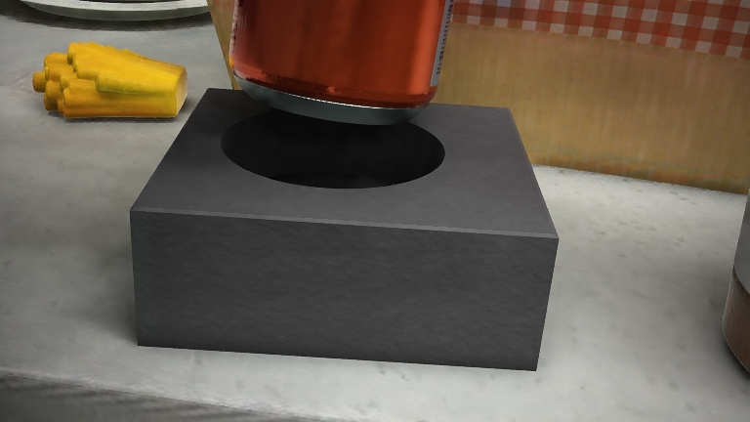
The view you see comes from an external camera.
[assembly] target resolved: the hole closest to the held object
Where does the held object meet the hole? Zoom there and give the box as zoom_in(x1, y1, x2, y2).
zoom_in(110, 0, 510, 400)
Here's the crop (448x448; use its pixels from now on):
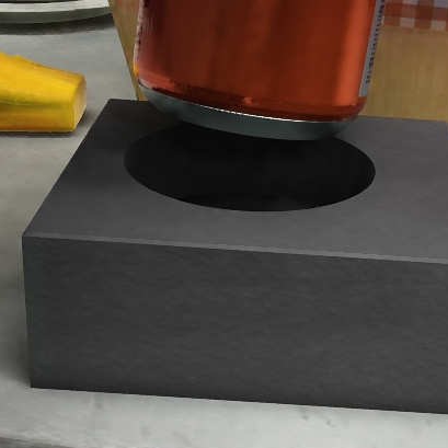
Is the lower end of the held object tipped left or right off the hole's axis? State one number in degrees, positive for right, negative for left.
-6
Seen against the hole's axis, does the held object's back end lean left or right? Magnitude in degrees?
Right, 6°
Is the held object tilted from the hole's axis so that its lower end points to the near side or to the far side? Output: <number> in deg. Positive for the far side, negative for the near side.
-8
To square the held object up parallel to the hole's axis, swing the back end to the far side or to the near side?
Near side
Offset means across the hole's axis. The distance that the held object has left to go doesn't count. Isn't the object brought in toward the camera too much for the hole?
No
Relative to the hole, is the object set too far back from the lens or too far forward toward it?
Too far back from the lens, 17.2 mm.
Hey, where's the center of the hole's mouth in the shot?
(250, 161)
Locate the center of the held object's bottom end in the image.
(245, 117)
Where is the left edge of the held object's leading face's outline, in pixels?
(148, 102)
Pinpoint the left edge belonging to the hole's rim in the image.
(124, 154)
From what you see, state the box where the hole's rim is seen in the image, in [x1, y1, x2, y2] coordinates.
[124, 120, 375, 211]
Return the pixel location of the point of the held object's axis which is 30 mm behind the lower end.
(261, 10)
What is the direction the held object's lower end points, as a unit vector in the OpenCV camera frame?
[-0.17, 0.94, 0.29]
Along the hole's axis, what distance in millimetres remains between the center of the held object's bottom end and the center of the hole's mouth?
6.5 mm
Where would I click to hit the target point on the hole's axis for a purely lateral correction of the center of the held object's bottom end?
(251, 138)
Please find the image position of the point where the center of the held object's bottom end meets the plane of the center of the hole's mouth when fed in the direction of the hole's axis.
(244, 139)
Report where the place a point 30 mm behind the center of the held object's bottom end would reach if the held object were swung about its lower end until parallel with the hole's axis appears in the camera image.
(249, 11)
